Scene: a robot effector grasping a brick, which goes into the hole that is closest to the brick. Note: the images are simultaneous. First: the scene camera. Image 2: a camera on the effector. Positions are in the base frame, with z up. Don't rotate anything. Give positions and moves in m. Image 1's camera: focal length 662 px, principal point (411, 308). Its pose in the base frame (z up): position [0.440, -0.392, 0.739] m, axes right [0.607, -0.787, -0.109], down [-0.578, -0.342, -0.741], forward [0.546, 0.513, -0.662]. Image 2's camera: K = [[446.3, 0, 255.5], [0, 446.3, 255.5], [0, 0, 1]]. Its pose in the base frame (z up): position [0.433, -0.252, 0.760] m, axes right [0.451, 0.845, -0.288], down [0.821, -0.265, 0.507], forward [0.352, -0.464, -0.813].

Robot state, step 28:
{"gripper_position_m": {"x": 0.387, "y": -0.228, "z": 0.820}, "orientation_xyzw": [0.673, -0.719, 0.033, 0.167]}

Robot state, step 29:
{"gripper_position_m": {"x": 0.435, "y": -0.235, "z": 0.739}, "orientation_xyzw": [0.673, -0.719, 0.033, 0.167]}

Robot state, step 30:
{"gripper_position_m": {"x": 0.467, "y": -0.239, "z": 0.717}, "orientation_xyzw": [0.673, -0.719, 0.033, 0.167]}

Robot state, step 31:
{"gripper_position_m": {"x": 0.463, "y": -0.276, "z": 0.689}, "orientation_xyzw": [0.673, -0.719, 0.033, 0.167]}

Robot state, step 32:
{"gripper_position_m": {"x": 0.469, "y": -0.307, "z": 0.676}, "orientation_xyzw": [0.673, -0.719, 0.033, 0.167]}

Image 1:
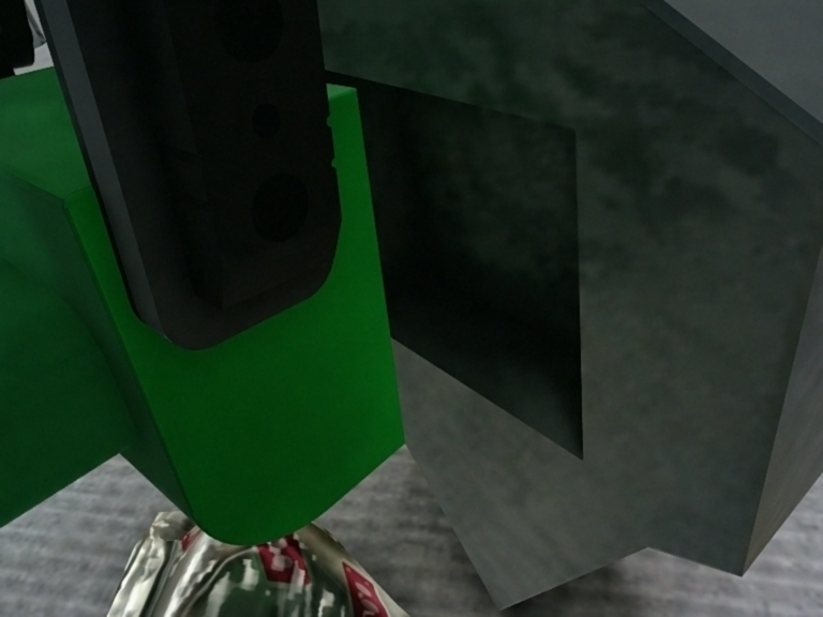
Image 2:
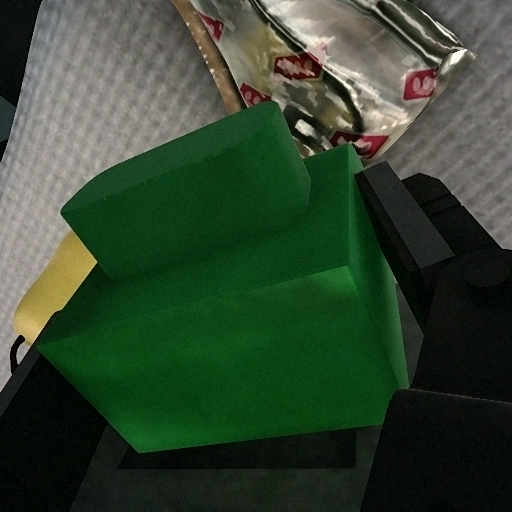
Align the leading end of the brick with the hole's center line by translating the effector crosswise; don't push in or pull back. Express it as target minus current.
{"x": -0.003, "y": -0.018, "z": -0.009}
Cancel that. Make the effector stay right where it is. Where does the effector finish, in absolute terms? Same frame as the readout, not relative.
{"x": 0.469, "y": -0.307, "z": 0.676}
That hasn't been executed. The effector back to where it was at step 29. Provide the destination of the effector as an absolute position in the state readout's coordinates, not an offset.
{"x": 0.435, "y": -0.235, "z": 0.739}
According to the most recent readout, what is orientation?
[0.673, -0.719, 0.033, 0.167]
